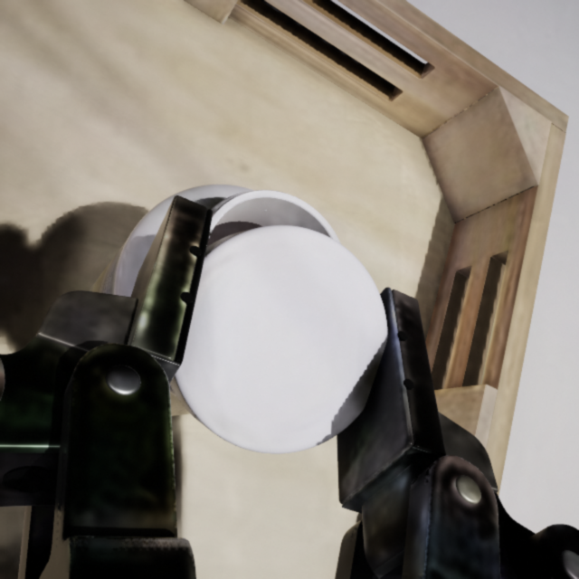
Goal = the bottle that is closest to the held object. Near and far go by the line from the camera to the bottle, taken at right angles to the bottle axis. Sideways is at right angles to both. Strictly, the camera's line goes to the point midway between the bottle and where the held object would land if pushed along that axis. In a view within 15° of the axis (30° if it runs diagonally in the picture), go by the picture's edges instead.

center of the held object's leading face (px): [267, 335]
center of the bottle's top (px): [277, 268]
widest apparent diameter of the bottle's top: 168 px
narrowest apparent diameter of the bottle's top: 147 px
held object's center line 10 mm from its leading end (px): [283, 338]
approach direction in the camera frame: [-0.43, 0.21, 0.88]
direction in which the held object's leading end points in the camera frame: [-0.31, 0.01, 0.95]
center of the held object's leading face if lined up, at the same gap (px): [292, 259]
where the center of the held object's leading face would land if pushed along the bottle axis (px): [252, 340]
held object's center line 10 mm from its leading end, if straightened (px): [289, 327]
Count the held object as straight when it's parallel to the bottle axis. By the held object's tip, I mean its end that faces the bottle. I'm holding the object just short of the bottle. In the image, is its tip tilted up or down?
Up
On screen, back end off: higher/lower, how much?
Lower, 8°
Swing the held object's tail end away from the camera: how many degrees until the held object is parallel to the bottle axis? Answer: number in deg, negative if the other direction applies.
11
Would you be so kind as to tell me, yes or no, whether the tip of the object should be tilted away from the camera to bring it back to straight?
No
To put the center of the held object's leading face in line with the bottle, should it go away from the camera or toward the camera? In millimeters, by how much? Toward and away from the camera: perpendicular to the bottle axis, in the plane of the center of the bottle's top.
away, 12.2 mm
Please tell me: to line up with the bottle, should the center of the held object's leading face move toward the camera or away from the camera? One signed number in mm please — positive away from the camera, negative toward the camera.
12.2
